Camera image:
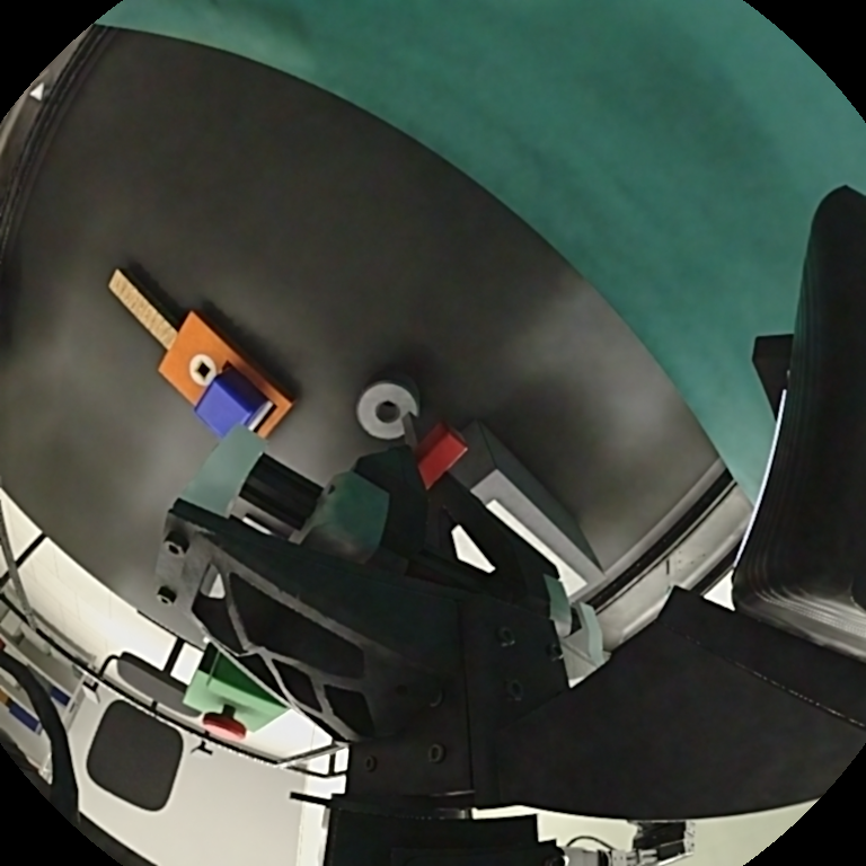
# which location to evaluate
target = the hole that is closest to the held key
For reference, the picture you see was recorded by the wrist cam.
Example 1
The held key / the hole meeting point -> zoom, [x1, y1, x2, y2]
[340, 340, 460, 460]
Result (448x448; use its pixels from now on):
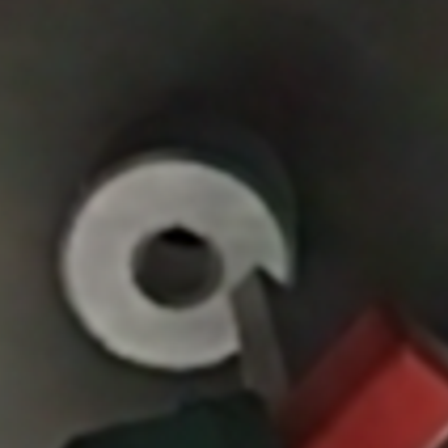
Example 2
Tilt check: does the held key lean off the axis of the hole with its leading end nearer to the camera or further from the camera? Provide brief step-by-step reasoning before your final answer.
Leading end at (258, 292)
50 mm back along its center line: (293, 419)
If it were straight, that would be at (254, 432)
The difference has a component of 16.2 px nearer to the camera
At about 6.43 px/mm, that's 16.2 / 6.43 = 2.5 mm
Its back end leans asin(2.5 / 50) = 3° that way, so its leading end points further from the camera
Final answer: further
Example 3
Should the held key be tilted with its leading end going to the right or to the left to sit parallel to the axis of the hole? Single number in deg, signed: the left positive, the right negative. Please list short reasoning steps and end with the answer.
Leading end at (258, 292)
50 mm back along its center line: (293, 419)
If it were straight, that would be at (254, 432)
The difference has a component of 37.1 px to the right
At about 7.27 px/mm, that's 37.1 / 7.27 = 5.1 mm
Its back end leans asin(5.1 / 50) = 6° that way, so its leading end points to the left
Final answer: -6
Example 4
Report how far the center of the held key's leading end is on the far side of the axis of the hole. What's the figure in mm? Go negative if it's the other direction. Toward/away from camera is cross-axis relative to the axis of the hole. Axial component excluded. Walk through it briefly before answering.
Leading end at (258, 292), hole at (176, 266)
Gap along the axis ≈ 18.5 mm
Pushed straight in, it lands at (259, 253)
Its miss has a component of 22.4 px nearer to the camera
Scale that way ≈ 5.08 px/mm
Offset = 22.4 / 5.08 = 4.4 mm
Final answer: -4.4
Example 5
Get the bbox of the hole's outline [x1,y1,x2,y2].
[132, 225, 220, 307]
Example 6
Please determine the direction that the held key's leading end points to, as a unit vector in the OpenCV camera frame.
[-0.15, -0.38, 0.91]
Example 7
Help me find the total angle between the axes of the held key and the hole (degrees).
7°
